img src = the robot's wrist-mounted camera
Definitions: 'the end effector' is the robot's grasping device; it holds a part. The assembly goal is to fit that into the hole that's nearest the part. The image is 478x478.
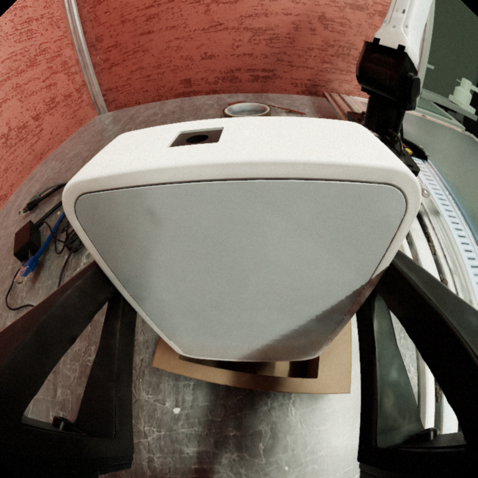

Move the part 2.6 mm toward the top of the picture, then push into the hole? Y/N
No. That move goes the wrong way. Swing the part's top 6 deg toward the bottom of the picture, pivoting on its lower end. Roll it 7 deg clockwise, as seen from its top. Move the part 2.6 mm toward the bottom of the picture. Then push it straight in.
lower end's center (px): (248, 342)
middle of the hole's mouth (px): (250, 347)
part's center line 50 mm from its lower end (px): (244, 294)
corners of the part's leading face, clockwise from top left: (194, 320), (304, 322), (307, 360), (188, 358)
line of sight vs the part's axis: 18 deg
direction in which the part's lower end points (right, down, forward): [0.07, 0.70, 0.71]
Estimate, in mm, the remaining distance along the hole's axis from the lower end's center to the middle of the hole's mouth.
Unclear from nearly end-on: probably 0 to 7 mm. A side view would help.
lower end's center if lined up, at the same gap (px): (250, 346)
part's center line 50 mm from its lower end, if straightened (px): (243, 309)
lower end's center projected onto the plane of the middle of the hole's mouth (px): (248, 343)
